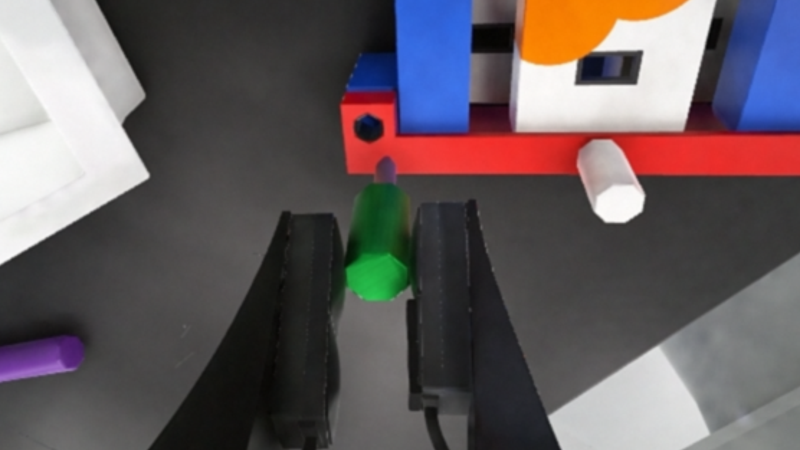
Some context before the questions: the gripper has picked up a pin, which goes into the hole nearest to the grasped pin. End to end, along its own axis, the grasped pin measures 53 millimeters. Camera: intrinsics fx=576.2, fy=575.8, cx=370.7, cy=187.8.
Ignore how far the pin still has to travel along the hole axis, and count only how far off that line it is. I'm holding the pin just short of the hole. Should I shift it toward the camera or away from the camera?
I should shift it toward the camera.
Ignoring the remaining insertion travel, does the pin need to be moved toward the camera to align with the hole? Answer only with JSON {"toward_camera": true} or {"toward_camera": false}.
{"toward_camera": true}
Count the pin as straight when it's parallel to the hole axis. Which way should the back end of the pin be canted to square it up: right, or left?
It should be canted left.
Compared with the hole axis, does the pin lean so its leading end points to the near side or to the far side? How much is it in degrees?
far side, 1°
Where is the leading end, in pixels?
[386, 159]
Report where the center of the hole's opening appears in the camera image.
[368, 128]
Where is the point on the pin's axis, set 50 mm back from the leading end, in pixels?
[377, 269]
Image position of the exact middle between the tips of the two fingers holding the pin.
[378, 225]
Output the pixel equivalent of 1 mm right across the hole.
3.3
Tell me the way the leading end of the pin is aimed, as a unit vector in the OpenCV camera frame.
[0.06, -0.53, 0.85]
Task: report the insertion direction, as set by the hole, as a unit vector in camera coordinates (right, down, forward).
[0.12, -0.52, 0.84]
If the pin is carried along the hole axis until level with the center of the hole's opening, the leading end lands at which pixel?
[389, 144]
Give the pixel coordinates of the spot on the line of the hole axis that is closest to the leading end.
[364, 142]
